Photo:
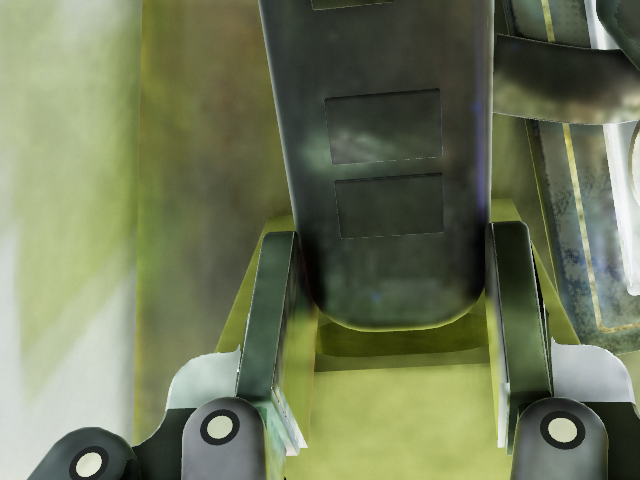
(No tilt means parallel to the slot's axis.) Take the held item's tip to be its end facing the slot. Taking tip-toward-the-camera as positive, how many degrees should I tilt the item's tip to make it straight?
11 degrees

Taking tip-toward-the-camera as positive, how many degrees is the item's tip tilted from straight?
-11 degrees

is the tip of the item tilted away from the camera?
yes
